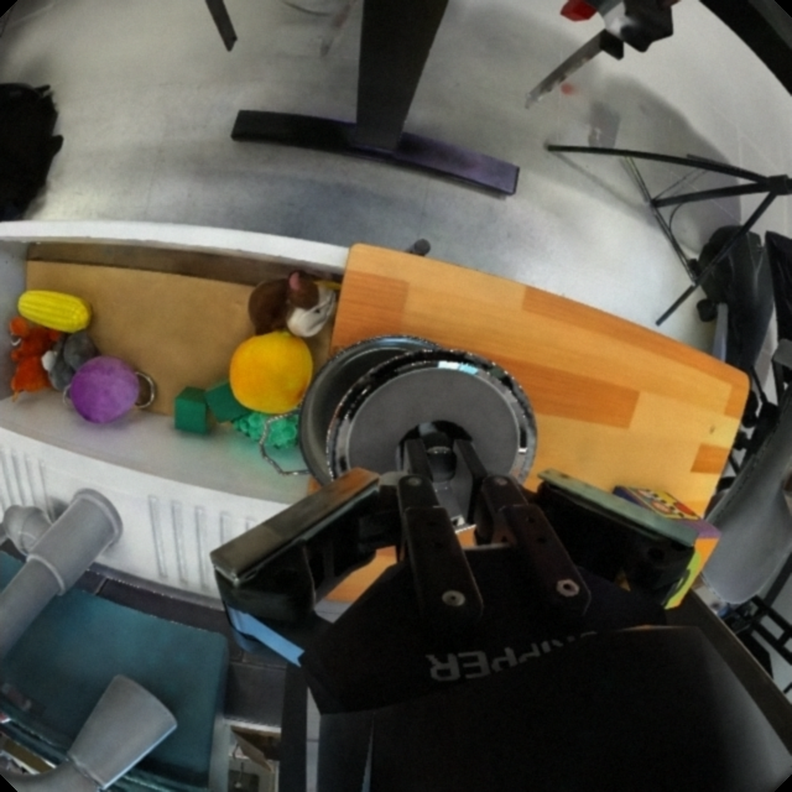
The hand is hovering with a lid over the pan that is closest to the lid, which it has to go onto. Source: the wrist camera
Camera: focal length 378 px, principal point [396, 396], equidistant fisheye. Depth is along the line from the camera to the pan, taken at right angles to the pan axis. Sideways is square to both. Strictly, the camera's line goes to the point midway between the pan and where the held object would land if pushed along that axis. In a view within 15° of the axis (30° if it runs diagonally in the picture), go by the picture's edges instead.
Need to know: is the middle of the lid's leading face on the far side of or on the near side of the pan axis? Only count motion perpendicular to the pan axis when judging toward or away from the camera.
far side
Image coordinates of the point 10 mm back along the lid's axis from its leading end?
[438, 464]
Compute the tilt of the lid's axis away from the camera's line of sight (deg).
30
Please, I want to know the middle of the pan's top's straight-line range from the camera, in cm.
19.2 cm
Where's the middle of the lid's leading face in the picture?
[434, 453]
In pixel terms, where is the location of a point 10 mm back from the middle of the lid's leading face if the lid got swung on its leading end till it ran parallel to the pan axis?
[439, 462]
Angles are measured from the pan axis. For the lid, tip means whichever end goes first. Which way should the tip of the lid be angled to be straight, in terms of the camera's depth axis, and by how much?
Away from the camera, 2°
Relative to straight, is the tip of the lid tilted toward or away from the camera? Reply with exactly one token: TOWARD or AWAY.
TOWARD
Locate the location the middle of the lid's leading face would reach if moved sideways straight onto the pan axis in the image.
[401, 450]
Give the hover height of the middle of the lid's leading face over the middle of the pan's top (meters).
0.0230
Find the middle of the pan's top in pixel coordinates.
[395, 432]
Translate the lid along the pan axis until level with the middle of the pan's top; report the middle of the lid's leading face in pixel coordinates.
[425, 435]
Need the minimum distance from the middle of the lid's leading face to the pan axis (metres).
0.0157
